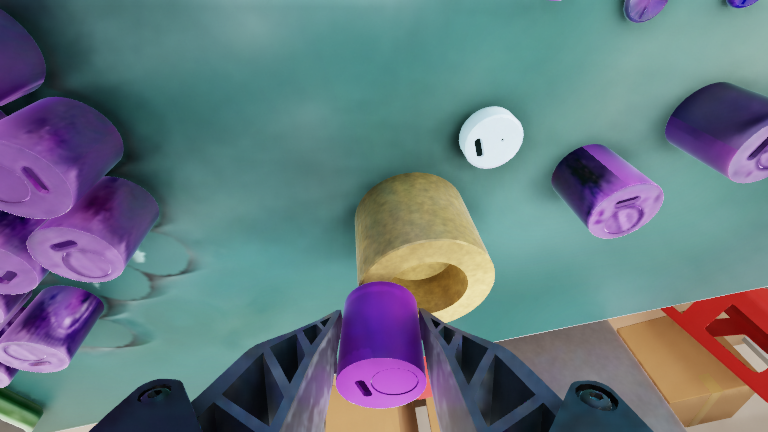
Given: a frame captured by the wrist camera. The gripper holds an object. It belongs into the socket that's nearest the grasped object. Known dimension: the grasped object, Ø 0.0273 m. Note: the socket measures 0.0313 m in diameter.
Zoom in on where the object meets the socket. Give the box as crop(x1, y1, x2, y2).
crop(270, 100, 580, 410)
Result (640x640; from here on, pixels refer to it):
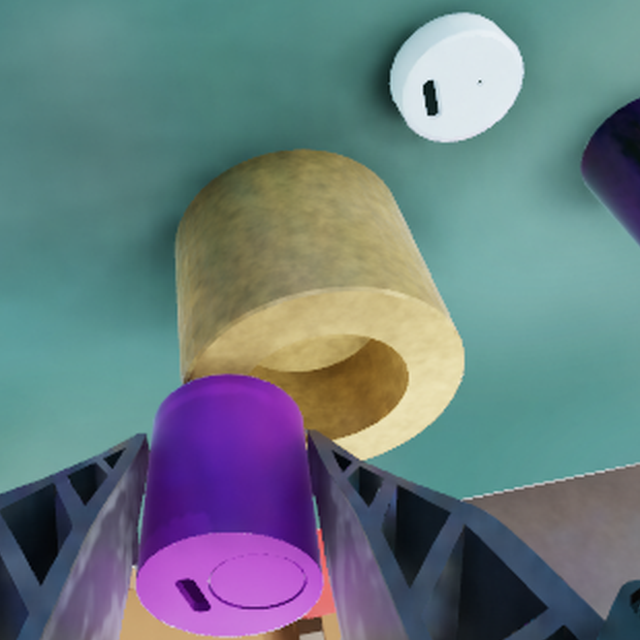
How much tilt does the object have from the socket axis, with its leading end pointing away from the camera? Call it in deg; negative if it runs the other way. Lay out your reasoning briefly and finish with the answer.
If it were straight, the object would be seen about 55° from end-on
It's seen about 49° from end-on
Its tail end leans 55 - 49 = 6° toward the camera, so its leading end points away from the camera
Final answer: 6
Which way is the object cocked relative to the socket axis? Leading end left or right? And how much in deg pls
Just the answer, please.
right, 4°
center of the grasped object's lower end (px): [228, 427]
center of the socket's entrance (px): [324, 392]
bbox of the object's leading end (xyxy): [153, 373, 302, 476]
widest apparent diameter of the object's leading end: 150 px
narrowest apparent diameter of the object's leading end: 103 px
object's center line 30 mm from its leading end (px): [229, 588]
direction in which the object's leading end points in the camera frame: [-0.02, -0.55, 0.84]
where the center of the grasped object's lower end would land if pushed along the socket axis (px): [226, 414]
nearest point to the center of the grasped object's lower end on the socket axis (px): [327, 405]
